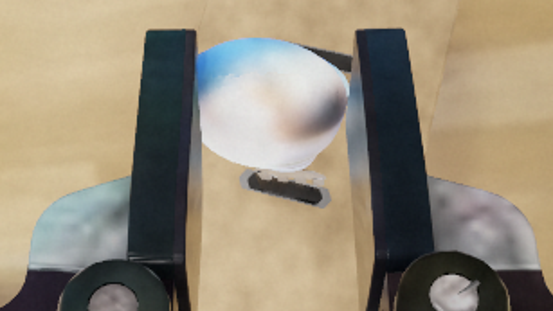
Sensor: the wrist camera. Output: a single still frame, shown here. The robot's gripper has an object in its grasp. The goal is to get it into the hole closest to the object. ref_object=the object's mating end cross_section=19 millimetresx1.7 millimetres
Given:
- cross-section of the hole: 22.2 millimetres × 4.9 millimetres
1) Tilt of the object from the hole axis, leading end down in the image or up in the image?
up

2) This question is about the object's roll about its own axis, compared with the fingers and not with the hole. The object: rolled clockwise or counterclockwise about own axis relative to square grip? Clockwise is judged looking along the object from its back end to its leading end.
clockwise

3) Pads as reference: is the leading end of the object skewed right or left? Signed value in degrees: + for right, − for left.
+4.0

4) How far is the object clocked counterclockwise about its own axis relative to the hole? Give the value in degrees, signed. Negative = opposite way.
+7.9

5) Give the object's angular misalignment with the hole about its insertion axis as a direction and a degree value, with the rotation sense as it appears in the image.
anticlockwise 7.9 deg

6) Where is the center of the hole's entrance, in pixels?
(284, 188)

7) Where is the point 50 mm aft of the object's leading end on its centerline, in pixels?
(285, 158)

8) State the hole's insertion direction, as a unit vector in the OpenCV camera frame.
[0.15, 0.32, 0.94]

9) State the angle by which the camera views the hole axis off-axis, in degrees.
13.9 deg

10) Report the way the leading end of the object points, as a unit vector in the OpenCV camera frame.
[0.12, 0.18, 0.98]

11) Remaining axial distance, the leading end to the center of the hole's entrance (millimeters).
Can't tell exactly when looking along the axis: probably 0 to 16 mm. A side view would help.

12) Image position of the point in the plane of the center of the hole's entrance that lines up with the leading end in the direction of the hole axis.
(294, 187)
